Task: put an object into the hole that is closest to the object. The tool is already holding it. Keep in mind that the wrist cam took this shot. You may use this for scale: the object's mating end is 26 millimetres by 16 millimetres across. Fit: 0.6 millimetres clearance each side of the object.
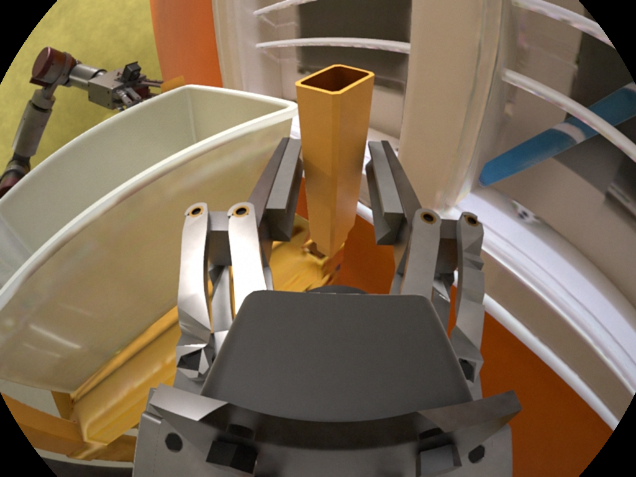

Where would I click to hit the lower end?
(332,243)

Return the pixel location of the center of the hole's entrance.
(322,243)

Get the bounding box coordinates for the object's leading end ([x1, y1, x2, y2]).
[315, 228, 348, 259]

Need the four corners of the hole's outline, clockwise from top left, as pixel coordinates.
(305,247), (325,231), (339,240), (319,257)

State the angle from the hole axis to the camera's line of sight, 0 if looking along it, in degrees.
43

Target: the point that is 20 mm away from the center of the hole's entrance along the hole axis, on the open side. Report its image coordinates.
(322,227)

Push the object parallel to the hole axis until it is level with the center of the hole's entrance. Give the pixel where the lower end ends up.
(332,250)

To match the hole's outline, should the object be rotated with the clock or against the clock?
with

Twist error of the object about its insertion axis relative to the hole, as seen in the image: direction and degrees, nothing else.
counterclockwise 7°

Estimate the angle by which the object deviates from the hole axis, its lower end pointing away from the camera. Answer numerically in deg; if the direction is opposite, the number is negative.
13

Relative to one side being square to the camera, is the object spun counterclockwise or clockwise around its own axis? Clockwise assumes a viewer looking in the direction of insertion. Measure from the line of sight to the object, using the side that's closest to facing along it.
clockwise

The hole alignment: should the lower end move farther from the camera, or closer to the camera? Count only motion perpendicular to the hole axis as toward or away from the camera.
farther

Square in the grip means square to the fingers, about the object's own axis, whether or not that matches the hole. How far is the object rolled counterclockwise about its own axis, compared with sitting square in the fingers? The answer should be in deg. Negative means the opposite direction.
-33
